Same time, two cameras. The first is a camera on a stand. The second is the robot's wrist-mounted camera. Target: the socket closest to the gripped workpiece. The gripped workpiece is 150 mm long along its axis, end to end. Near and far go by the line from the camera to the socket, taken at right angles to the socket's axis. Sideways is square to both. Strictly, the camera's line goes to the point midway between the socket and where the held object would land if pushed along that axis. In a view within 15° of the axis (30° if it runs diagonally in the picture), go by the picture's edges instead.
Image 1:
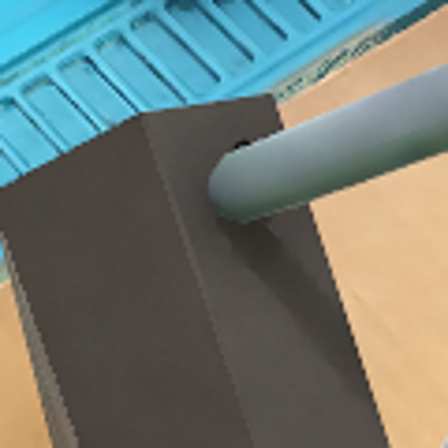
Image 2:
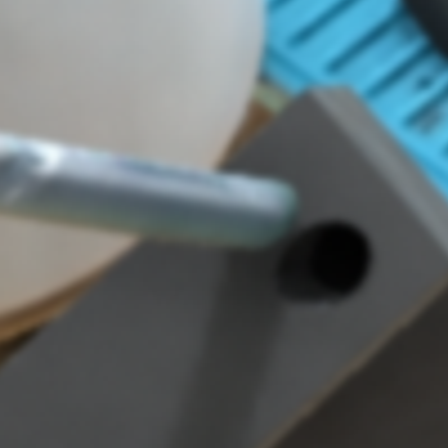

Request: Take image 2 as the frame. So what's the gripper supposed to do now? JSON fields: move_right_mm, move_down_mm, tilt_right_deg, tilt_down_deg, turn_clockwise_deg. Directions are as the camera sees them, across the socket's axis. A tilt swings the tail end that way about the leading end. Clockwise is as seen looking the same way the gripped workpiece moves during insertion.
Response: {"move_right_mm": 3.8, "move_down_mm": 3.6, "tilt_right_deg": 9, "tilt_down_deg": 6, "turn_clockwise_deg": 0}
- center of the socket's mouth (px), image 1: (254, 182)
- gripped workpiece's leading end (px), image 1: (222, 194)
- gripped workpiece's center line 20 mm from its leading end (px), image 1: (360, 137)
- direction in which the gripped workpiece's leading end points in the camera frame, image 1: [-0.63, 0.04, 0.78]
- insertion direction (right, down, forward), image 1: [-0.73, 0.15, 0.67]
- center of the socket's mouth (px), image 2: (323, 265)
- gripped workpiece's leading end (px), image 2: (272, 216)
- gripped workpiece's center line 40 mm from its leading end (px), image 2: (79, 183)
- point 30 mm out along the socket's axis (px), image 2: (252, 293)
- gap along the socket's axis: 0.4 mm
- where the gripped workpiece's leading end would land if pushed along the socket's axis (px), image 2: (273, 216)
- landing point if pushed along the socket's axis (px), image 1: (218, 195)
